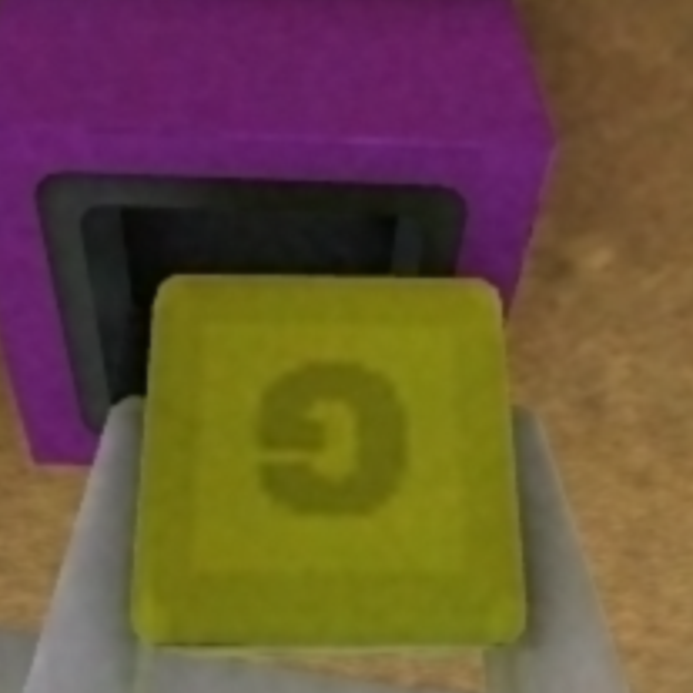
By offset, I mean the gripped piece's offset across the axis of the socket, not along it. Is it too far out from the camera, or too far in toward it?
Too far in toward the camera, 8.5 mm.

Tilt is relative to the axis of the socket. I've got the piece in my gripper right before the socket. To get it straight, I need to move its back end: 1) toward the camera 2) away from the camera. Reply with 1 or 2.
1

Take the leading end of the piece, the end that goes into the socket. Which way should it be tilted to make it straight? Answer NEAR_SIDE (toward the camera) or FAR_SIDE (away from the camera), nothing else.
FAR_SIDE

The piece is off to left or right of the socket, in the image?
Right
